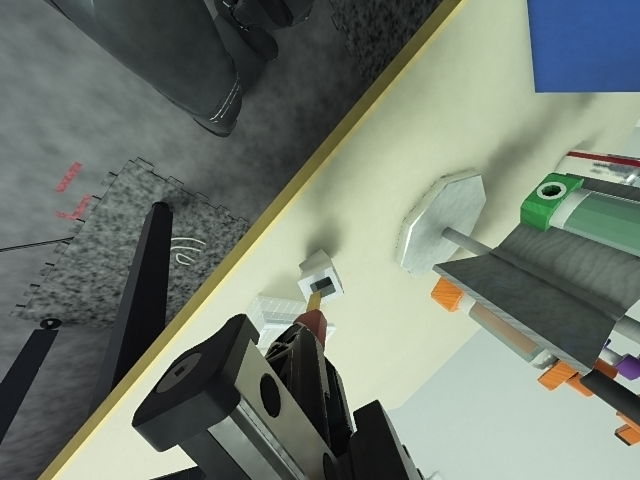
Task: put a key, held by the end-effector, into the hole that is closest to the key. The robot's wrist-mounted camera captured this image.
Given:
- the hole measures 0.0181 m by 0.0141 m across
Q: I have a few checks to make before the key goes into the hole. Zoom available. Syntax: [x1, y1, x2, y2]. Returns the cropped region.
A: [260, 240, 360, 340]
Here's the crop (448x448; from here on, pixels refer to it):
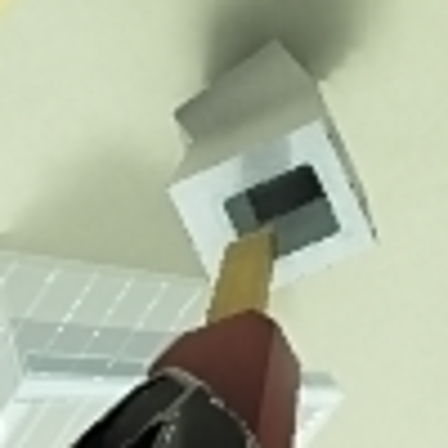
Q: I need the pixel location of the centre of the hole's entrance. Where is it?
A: (281, 215)
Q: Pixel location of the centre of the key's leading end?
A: (253, 237)
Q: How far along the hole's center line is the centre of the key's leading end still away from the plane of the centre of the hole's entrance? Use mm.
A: Unclear at this size: about 0 to 18 mm. A closer look would settle it.
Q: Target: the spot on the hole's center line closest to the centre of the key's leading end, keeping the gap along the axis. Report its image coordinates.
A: (280, 230)
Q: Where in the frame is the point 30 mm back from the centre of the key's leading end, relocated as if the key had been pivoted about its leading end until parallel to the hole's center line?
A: (241, 300)
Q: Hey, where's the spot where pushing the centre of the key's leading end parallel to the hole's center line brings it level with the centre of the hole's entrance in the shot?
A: (255, 221)
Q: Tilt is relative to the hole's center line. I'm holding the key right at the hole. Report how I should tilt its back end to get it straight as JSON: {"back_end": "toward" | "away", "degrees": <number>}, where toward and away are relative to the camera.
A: {"back_end": "toward", "degrees": 15}
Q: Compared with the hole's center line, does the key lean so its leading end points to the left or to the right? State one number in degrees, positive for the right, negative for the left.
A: 2
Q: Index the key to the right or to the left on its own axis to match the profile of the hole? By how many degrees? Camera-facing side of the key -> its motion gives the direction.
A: Right, 1°
